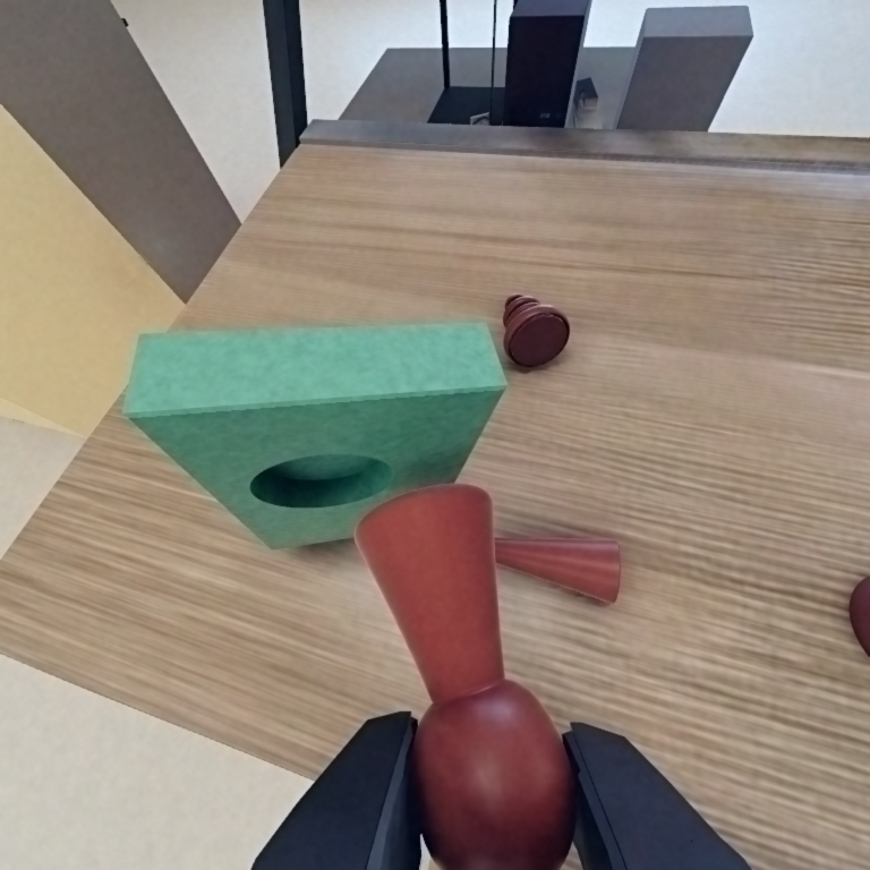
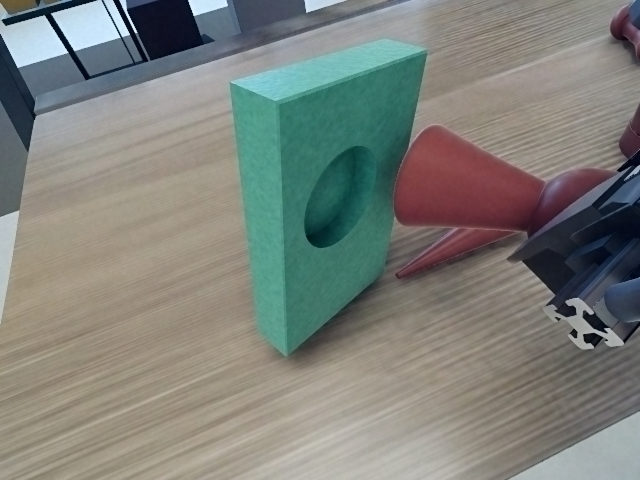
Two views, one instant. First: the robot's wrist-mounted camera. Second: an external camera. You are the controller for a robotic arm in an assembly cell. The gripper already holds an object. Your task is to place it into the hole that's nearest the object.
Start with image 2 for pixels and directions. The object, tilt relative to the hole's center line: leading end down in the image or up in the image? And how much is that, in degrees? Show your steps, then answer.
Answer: Leading end at (417, 175)
30 mm back along its center line: (498, 199)
If it were straight, that would be at (494, 209)
The difference has a component of 11.0 px up in the image
At about 3.1 px/mm, that's 11.0 / 3.1 = 3.5 mm
Its tail end leans asin(3.5 / 30) = 7° that way, so its leading end points down in the image
So: 7 deg down
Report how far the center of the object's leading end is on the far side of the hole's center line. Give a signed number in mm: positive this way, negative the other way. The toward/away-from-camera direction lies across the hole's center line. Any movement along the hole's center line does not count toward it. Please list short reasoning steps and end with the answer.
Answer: Image 2: leading end at (417, 175), hole at (342, 199)
Image 1: leading end at (423, 514), hole at (326, 484)
Let g be the gap along the axis, d the offset away from image 2's camera, and s the offset downward in image 2
s ≈ -19.5 mm
In image 2 it looks 20.5 mm out along the axis: 0.87 g + 0.5 d + 0.04 s = 20.5
In image 1 it looks 25.3 mm across the axis (right is positive): 0.85 d - 0.53 s = 25.3
Solving: g = 14.3 mm, d = 17.6 mm
So: 17.6
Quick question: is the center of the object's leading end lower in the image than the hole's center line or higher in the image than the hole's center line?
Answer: higher
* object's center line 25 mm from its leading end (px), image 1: (448, 608)
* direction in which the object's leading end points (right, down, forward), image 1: [-0.27, -0.81, 0.52]
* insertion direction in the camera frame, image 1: [-0.19, -0.87, 0.45]
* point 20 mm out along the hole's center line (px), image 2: (388, 223)
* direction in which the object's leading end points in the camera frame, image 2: [-0.77, -0.35, 0.53]
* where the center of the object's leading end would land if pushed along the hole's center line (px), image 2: (386, 161)
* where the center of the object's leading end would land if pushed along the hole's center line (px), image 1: (414, 467)
